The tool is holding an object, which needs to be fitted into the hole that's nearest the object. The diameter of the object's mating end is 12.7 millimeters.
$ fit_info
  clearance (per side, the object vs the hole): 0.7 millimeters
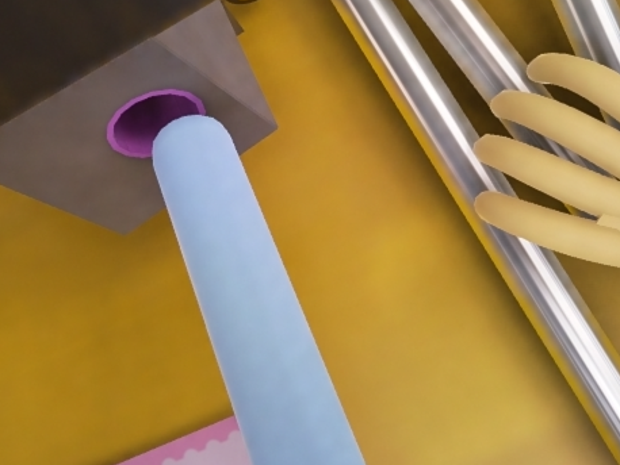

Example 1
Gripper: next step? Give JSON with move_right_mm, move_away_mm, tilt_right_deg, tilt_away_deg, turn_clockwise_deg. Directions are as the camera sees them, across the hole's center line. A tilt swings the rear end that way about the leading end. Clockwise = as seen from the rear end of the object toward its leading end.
{"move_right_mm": -3.8, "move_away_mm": -0.4, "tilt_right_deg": 1, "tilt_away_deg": 4, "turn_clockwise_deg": 0}
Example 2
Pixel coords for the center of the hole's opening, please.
(156, 124)
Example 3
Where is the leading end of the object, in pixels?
(187, 138)
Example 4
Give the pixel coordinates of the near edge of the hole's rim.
(145, 97)
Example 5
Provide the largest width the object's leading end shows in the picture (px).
76
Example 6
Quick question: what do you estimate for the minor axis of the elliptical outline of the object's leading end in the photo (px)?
49
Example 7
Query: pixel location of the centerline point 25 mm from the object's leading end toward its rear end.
(235, 268)
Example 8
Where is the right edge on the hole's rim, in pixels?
(199, 109)
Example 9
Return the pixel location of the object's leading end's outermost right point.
(224, 125)
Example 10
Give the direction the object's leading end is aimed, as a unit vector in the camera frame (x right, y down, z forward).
[-0.31, -0.76, 0.57]
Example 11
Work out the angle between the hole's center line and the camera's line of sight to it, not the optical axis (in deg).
53
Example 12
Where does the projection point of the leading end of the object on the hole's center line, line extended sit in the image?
(164, 145)
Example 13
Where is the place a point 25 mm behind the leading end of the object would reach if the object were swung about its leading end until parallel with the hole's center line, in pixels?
(239, 273)
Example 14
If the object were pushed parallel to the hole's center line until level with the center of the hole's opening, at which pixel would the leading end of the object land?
(179, 117)
